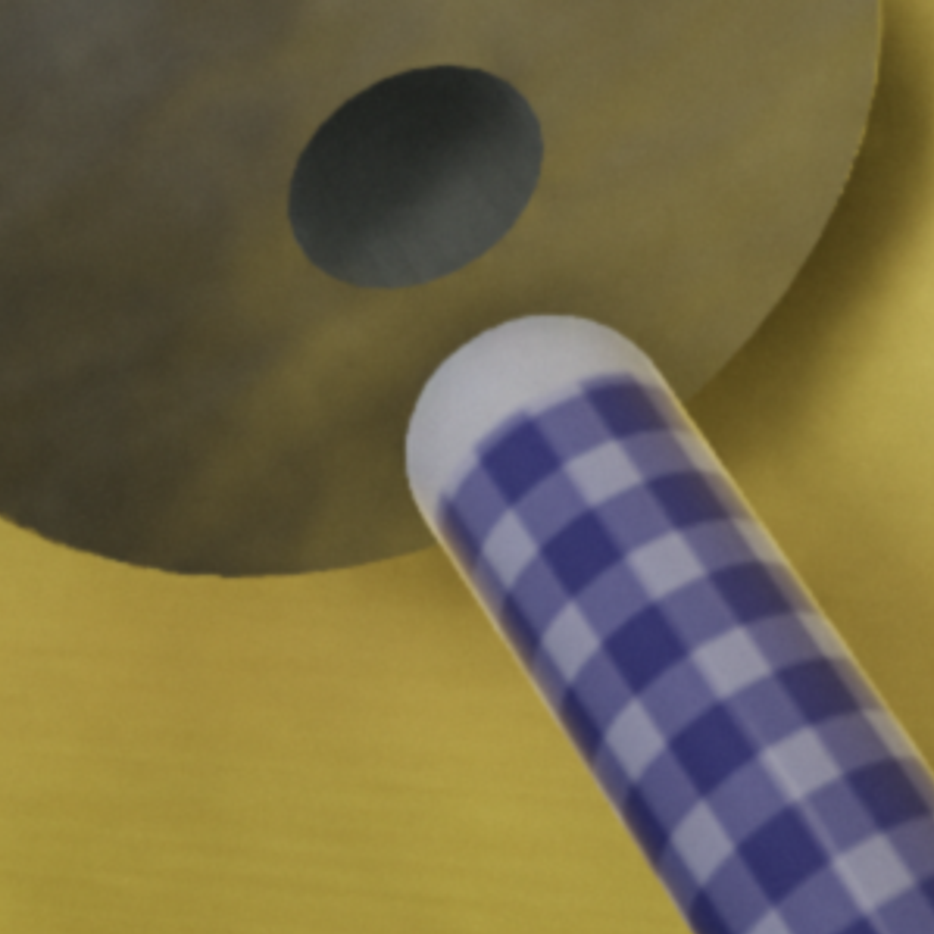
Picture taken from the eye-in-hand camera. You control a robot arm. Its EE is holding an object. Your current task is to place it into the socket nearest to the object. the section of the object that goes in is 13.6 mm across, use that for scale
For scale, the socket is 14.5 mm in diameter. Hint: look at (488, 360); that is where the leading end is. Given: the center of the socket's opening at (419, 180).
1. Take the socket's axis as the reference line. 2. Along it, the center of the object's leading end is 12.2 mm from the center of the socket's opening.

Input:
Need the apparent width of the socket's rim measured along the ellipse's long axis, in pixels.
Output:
271

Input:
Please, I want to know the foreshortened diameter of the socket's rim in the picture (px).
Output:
203

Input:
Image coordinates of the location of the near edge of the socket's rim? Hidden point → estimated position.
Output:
(361, 90)

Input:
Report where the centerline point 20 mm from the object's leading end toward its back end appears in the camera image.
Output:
(679, 655)

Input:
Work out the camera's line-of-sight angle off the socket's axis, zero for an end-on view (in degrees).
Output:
42.0

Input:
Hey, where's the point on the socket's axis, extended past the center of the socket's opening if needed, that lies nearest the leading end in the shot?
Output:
(509, 316)

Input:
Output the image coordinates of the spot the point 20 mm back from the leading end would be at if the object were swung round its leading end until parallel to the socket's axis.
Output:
(660, 626)

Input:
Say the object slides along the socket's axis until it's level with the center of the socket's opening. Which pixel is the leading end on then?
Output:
(399, 223)

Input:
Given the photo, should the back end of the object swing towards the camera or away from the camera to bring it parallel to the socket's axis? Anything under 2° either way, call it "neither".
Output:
towards

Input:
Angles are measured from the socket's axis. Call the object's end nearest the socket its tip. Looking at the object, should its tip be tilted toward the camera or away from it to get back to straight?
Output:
away

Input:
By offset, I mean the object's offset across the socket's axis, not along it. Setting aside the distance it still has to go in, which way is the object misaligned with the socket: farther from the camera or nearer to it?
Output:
Farther

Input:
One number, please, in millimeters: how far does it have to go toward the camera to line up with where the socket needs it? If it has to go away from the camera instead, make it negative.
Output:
+1.9 mm
